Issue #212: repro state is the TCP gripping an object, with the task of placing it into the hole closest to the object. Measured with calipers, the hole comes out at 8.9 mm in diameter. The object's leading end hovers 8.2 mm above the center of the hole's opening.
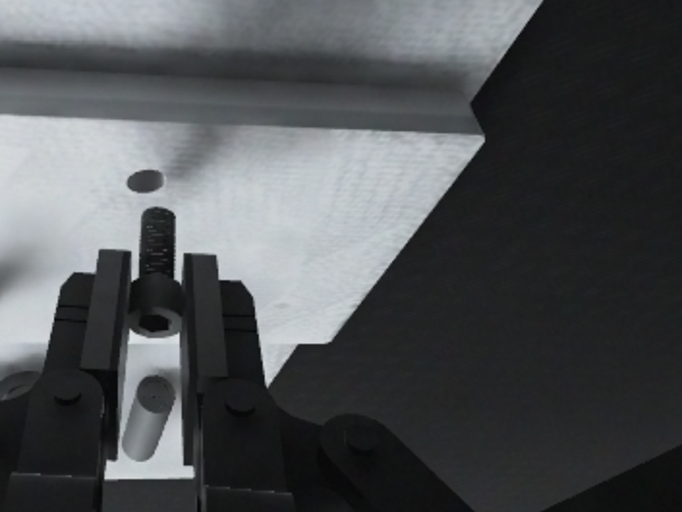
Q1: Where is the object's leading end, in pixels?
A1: x=158, y=216
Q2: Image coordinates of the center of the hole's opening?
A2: x=146, y=181
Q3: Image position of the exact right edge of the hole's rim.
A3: x=165, y=179
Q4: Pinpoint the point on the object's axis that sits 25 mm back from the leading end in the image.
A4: x=155, y=311
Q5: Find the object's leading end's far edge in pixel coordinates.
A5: x=159, y=226
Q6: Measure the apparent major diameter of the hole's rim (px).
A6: 39 px
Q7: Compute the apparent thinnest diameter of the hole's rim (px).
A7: 22 px
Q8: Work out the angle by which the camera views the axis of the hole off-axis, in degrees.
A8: 55°
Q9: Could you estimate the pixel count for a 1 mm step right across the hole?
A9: 4.3
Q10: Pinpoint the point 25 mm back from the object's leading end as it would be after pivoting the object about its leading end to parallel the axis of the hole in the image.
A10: x=172, y=316
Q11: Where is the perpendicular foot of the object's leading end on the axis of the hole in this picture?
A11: x=150, y=211
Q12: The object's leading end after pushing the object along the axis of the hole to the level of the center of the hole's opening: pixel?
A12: x=154, y=186
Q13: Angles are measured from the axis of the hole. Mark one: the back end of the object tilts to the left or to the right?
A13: left
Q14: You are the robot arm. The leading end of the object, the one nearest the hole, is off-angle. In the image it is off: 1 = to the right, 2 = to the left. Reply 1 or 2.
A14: 1
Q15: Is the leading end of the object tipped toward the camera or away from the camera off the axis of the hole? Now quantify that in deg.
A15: Away, 5°
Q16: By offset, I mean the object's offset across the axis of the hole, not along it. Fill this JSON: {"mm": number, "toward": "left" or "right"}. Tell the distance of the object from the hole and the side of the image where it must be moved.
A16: {"mm": 1.6, "toward": "left"}
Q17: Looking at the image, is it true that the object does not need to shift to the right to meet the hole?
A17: Yes
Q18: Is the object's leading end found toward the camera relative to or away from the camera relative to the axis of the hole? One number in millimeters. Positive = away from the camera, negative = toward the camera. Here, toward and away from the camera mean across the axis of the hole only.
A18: +2.5
